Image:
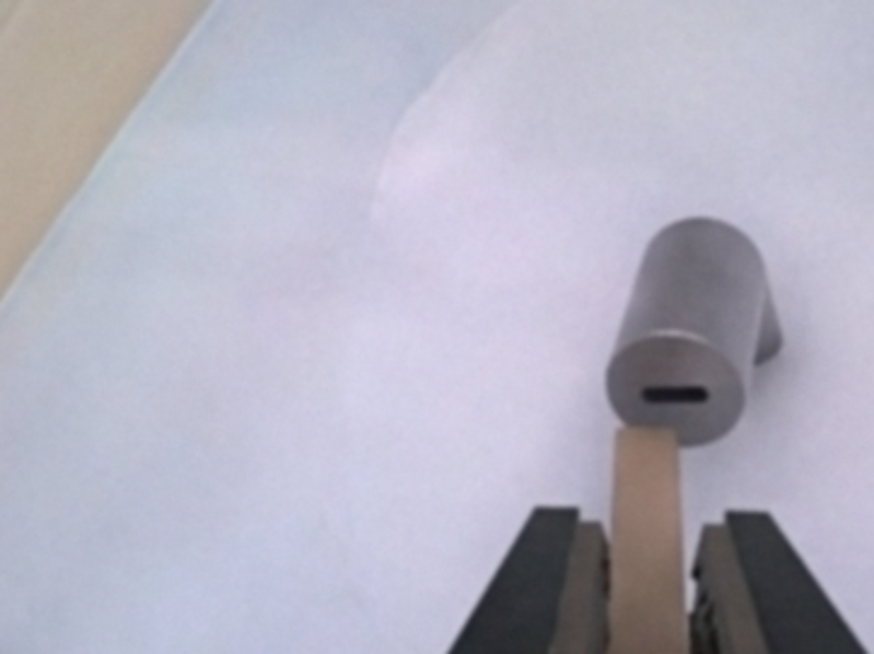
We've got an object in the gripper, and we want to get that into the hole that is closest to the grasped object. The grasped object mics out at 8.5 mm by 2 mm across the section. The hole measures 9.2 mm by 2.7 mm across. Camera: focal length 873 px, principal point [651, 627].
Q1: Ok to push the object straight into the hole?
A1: Not yet. Swing the object's back end 8 degrees left and 11 degrees away from the camera, pivoting on its leading end. Turn it 12 degrees counterclockwise, as seen from its back end. Move the object 2 mm right and 4 mm towards the camera. Then push it straight in.
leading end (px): [646, 431]
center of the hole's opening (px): [674, 394]
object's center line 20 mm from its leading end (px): [646, 526]
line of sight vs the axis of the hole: 41 degrees
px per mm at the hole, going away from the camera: 5.9
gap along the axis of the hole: 4 mm
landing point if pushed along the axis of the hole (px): [651, 411]
